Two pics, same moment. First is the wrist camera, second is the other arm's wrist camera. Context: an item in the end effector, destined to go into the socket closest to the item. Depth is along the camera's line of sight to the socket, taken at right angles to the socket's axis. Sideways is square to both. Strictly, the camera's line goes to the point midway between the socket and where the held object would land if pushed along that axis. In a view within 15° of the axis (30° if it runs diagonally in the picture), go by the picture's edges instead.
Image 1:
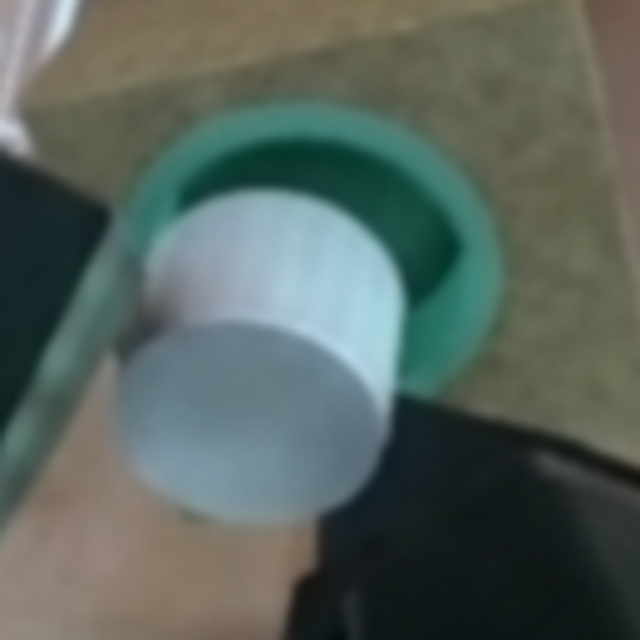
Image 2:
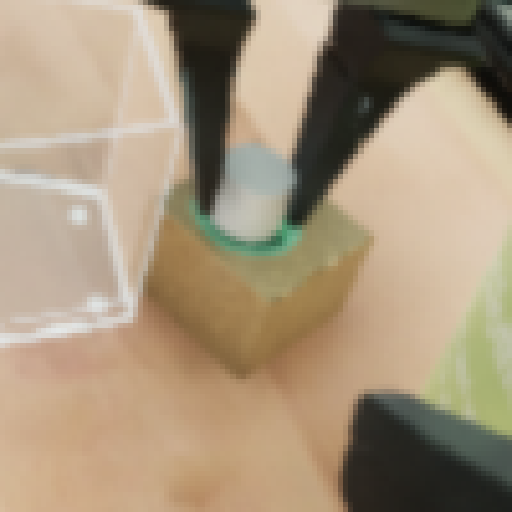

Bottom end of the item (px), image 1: (272,298)
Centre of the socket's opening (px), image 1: (307,275)
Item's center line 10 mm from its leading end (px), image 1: (258,367)
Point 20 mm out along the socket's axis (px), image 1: (278,411)
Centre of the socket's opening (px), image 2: (247,214)
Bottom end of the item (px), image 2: (243,213)
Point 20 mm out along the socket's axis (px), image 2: (263,164)
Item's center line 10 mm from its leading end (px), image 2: (252,189)
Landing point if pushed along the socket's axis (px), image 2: (241,219)
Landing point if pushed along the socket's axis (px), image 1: (275,285)
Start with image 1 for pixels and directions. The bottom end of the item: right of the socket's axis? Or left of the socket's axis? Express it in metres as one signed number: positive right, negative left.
-0.003
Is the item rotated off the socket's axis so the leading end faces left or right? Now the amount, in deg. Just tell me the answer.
Left, 1°
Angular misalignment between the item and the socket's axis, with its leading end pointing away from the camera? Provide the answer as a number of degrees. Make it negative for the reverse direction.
-1
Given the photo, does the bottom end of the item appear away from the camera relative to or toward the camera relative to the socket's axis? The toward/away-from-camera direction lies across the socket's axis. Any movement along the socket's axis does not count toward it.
Away
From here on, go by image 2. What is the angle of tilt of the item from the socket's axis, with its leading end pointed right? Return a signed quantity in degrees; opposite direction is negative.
-2
